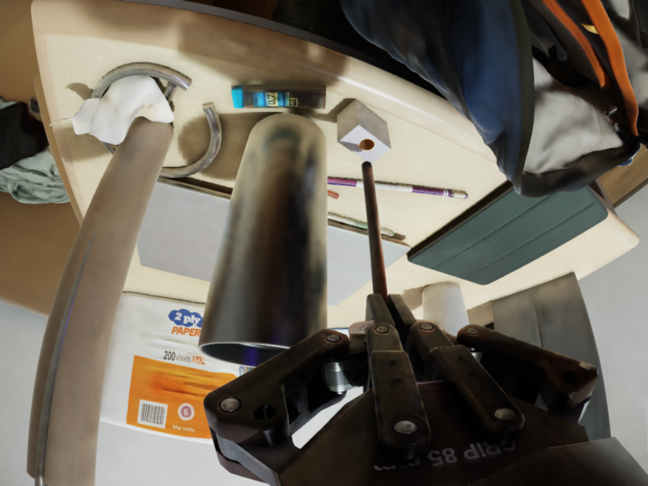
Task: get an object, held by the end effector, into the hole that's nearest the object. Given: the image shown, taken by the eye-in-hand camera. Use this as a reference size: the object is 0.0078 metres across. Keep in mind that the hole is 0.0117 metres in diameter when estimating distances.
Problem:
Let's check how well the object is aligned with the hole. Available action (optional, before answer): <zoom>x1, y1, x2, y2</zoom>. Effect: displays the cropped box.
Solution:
<zoom>310, 130, 410, 230</zoom>
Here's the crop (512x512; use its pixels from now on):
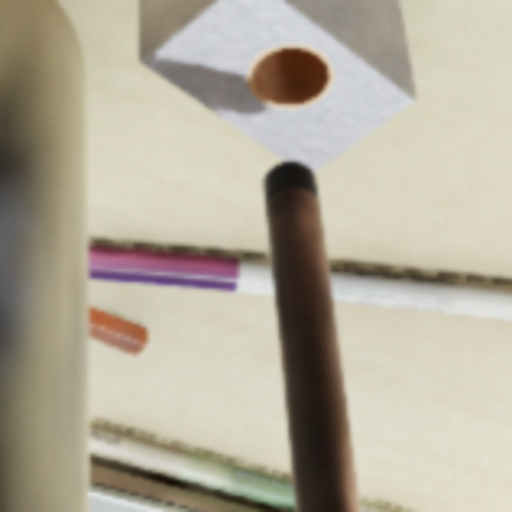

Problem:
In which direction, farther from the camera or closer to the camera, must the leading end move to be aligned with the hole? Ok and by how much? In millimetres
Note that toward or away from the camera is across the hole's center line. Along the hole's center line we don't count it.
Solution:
3.7 mm closer

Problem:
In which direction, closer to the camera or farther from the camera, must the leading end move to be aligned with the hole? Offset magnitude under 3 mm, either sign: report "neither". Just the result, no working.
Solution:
closer

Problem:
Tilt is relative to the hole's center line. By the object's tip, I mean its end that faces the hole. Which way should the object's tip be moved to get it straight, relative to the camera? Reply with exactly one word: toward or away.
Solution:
toward

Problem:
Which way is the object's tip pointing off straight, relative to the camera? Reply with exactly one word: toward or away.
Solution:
away

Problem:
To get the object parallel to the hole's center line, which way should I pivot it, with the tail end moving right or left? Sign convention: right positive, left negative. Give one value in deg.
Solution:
-2

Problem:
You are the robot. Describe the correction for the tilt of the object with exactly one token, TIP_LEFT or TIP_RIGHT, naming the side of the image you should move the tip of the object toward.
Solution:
TIP_RIGHT

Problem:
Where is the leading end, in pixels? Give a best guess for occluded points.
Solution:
(289, 178)

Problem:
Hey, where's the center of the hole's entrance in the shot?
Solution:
(290, 77)

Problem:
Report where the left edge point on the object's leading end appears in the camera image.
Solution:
(262, 181)

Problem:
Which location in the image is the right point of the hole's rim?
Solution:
(329, 74)

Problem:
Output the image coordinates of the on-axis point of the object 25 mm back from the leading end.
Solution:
(303, 298)

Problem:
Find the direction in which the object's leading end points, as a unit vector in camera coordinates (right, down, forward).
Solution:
[0.01, -0.81, 0.59]

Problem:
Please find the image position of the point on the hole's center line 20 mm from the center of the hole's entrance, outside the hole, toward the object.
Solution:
(299, 168)

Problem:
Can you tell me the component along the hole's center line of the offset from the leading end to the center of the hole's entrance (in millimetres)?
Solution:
18.1

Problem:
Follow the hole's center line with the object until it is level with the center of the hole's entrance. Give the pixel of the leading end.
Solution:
(282, 95)
